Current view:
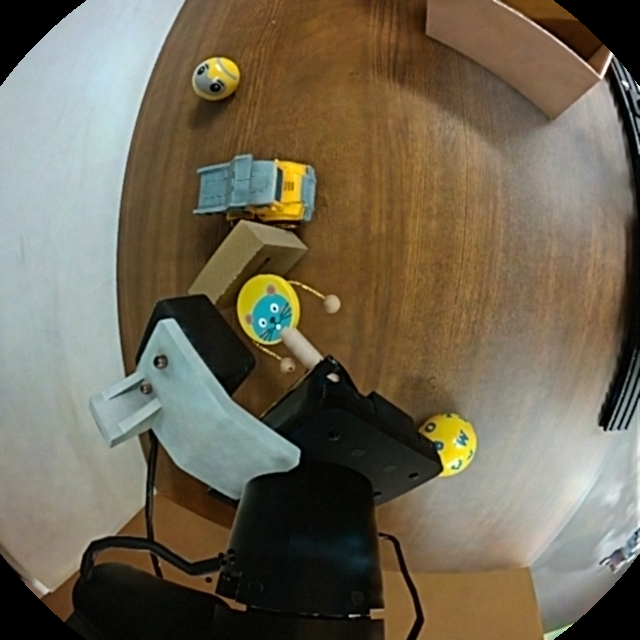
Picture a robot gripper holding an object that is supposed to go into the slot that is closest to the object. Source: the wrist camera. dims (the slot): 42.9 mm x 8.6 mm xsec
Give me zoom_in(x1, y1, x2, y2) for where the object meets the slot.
zoom_in(150, 240, 310, 400)
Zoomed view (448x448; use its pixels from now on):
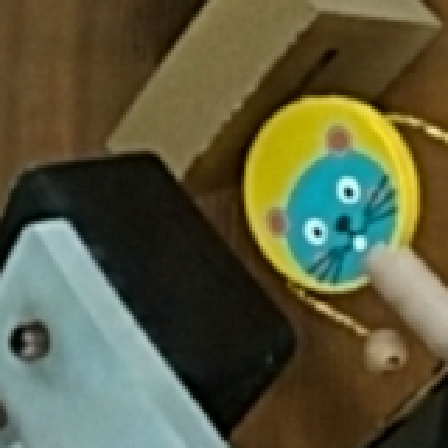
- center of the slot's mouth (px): (286, 103)
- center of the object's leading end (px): (268, 129)
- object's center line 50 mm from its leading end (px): (387, 261)
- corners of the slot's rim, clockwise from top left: (326, 49), (340, 50), (251, 152), (235, 156)
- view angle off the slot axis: 72°
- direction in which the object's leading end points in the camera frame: [-0.68, -0.71, 0.16]
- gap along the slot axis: 4 mm
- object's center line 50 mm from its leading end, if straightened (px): (387, 265)
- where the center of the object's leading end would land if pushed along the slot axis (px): (258, 117)
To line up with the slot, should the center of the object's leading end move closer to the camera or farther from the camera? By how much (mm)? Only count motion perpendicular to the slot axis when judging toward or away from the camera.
Hard to tell from this view: probably between 0 mm and 11 mm farther. A closer look or another angle would help.
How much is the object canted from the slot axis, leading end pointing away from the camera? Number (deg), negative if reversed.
8
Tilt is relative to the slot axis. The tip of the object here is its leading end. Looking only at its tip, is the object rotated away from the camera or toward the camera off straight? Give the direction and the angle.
Away from the camera, 8°
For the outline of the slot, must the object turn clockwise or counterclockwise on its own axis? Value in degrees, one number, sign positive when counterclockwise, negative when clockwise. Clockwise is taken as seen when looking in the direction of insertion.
-3
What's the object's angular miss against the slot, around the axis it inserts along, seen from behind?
3 degrees counterclockwise
